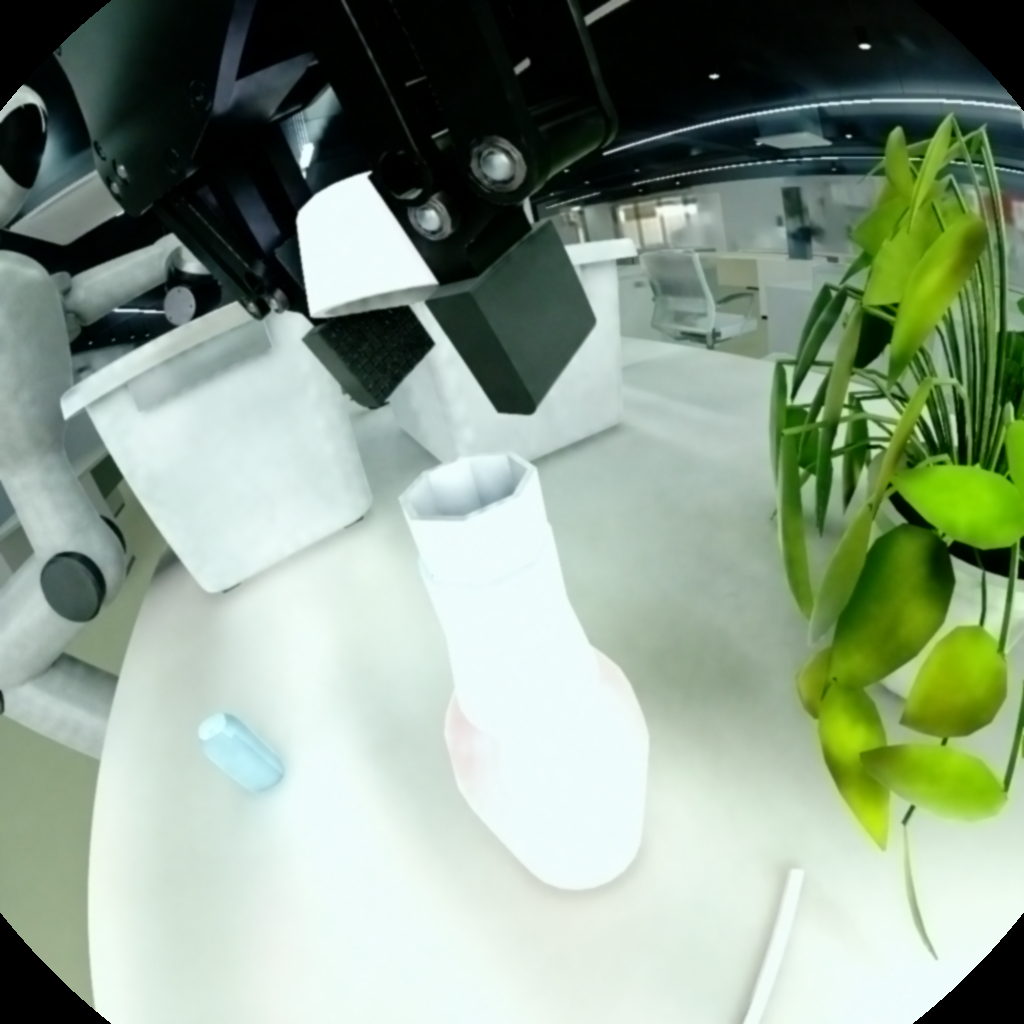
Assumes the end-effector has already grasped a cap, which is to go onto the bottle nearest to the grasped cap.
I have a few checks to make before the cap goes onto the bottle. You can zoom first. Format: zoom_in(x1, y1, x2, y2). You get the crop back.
zoom_in(110, 90, 630, 610)
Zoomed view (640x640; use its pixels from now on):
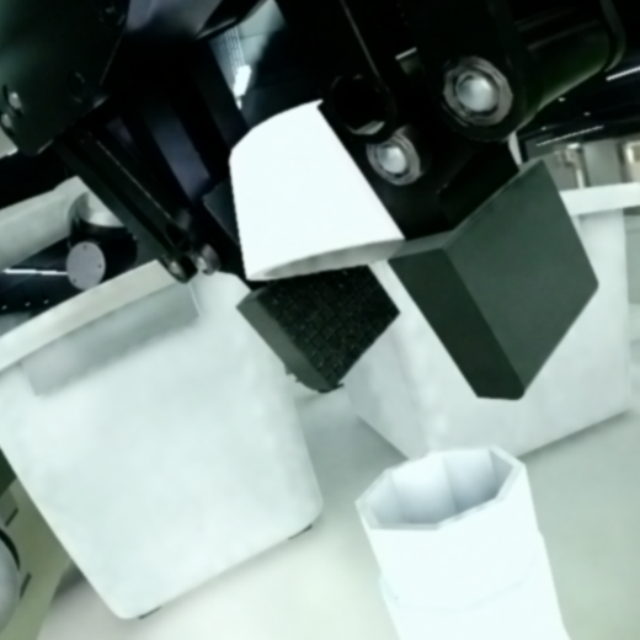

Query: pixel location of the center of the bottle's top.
(437, 483)

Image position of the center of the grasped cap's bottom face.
(369, 255)

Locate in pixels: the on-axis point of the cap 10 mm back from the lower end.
(359, 177)

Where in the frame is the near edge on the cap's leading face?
(367, 241)

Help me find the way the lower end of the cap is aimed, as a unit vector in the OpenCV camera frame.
[0.12, 0.90, 0.41]

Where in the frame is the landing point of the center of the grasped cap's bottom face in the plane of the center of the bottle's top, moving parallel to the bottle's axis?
(434, 484)

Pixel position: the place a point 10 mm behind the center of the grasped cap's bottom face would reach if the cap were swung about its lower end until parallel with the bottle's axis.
(349, 178)

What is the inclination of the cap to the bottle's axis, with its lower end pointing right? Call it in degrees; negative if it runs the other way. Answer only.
-6

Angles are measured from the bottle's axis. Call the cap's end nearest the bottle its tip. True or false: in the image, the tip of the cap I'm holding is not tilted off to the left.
False

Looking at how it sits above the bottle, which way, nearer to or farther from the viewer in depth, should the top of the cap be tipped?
Toward the viewer

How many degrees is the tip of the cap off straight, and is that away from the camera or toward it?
6°, toward the camera
